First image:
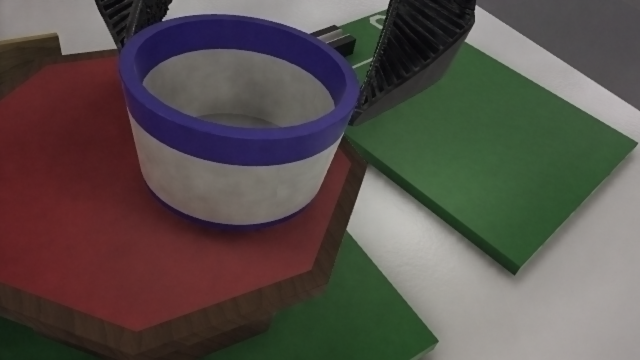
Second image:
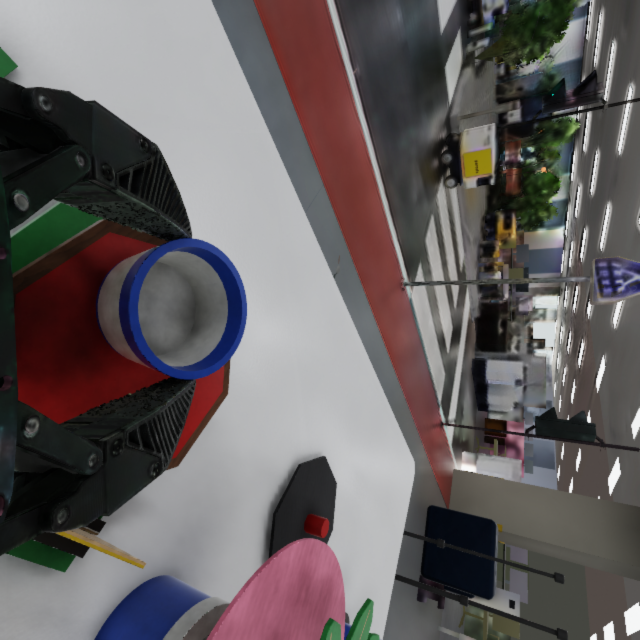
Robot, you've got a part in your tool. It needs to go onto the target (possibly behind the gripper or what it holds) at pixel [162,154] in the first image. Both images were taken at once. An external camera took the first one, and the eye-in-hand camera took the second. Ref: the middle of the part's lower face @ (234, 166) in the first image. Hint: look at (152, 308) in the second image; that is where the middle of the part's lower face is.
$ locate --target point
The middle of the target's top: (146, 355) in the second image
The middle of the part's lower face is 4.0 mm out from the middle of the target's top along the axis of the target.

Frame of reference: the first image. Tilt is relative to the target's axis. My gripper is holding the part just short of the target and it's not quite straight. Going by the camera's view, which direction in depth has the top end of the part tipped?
Away from the camera
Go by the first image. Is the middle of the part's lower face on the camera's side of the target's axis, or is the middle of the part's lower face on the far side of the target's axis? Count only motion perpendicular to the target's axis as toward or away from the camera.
camera's side
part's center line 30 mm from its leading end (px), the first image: (241, 90)
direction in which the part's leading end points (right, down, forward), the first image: [-0.18, 0.75, 0.64]
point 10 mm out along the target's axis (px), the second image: (158, 356)
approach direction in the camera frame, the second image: [-0.87, -0.02, 0.49]
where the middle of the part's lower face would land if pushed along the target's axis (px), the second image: (147, 308)
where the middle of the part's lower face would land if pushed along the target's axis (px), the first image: (233, 175)
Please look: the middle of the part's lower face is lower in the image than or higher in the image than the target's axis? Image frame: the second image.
higher
